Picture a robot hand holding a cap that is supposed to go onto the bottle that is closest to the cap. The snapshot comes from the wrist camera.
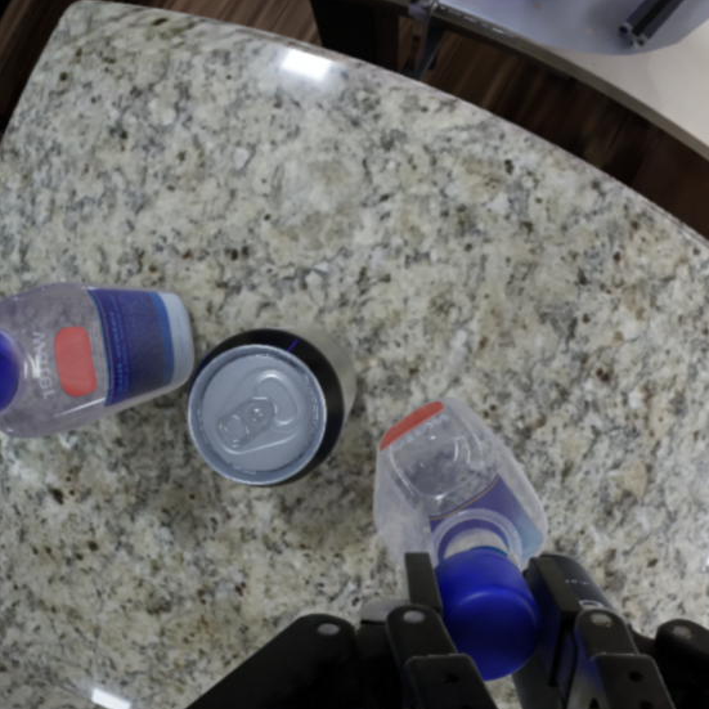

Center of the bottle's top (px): (482, 577)
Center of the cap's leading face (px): (474, 596)
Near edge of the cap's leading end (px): (459, 551)
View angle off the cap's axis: 30°
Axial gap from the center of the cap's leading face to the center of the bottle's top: 13 mm
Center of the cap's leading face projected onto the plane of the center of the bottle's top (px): (468, 577)
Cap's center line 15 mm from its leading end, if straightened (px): (481, 621)

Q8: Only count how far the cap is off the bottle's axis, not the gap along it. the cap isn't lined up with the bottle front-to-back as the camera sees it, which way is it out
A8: forward, toward the camera

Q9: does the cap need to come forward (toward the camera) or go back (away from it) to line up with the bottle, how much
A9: back, 2 mm

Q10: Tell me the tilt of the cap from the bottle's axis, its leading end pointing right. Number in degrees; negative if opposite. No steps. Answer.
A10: -1

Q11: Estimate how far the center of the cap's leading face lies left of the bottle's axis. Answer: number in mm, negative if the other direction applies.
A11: 4

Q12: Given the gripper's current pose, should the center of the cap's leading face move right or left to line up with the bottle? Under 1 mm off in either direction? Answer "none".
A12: Right
